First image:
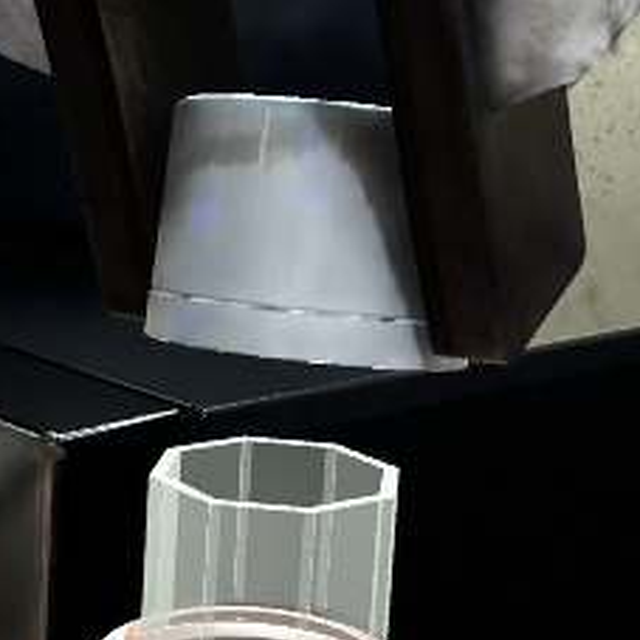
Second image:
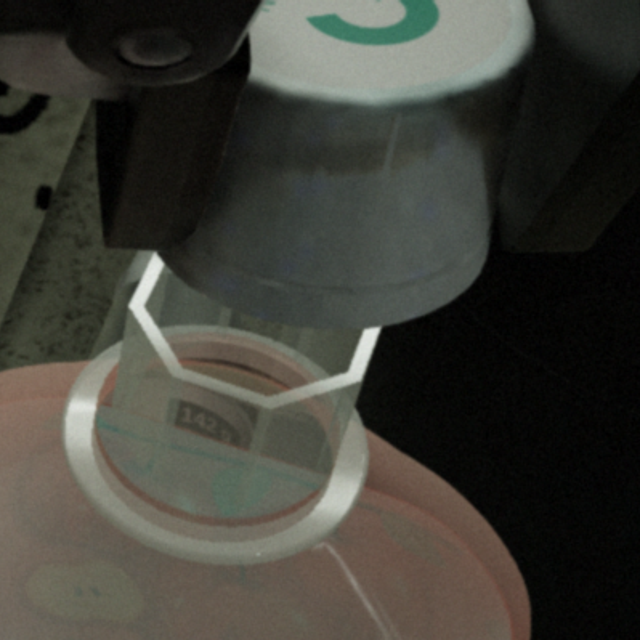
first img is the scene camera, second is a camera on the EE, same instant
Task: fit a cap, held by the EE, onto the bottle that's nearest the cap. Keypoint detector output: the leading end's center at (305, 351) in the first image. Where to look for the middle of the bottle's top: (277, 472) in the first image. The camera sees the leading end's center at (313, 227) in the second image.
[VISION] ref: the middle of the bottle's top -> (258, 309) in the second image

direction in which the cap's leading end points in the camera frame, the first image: [-0.10, 0.99, -0.03]
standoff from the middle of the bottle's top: 12.7 mm
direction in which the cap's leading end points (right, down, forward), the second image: [0.03, 0.72, 0.70]
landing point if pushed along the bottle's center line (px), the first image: (296, 480)
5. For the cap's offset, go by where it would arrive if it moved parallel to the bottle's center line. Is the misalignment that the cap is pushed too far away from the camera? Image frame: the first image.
No
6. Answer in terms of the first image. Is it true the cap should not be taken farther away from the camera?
No
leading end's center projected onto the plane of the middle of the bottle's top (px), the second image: (288, 318)
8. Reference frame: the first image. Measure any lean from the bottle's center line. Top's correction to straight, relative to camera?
9° toward the camera.
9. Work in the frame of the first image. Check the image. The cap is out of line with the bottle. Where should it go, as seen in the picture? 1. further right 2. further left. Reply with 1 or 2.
2
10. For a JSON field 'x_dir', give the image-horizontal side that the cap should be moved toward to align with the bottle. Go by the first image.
left
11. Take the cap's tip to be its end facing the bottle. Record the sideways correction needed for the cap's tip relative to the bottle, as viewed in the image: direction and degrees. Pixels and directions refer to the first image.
Right, 2°
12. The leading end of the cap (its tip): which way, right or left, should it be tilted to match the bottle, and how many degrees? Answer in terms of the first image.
Right, 2°
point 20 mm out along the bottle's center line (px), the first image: (289, 271)
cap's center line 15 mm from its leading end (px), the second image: (337, 87)
